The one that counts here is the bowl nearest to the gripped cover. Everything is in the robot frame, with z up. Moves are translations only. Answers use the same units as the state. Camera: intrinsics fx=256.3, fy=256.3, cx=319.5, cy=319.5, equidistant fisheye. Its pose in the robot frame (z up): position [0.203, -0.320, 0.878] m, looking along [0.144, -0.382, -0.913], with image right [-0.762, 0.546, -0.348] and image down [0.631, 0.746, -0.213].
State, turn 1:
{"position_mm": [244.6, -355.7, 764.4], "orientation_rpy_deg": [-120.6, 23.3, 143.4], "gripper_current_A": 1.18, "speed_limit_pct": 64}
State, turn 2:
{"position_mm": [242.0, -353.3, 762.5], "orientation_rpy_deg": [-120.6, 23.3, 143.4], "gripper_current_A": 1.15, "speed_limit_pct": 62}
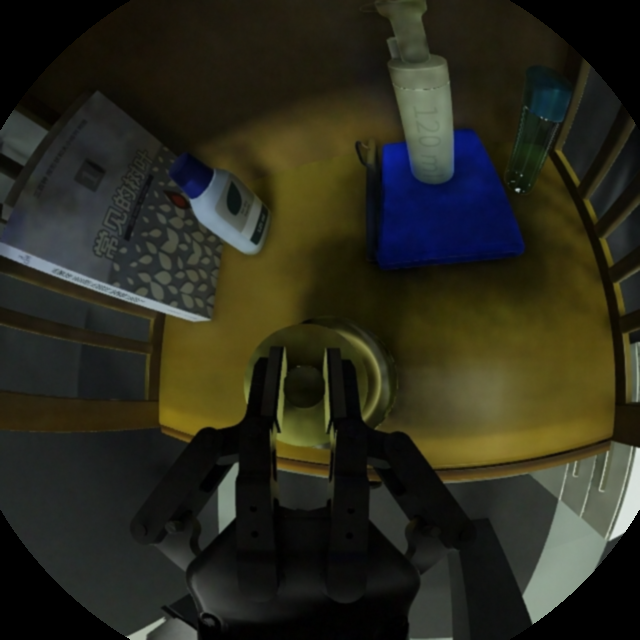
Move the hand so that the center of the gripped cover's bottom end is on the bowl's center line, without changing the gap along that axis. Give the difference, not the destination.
[-3.7, 1.0, 0.0]
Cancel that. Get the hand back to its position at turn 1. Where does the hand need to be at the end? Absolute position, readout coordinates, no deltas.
[244.6, -355.7, 764.4]
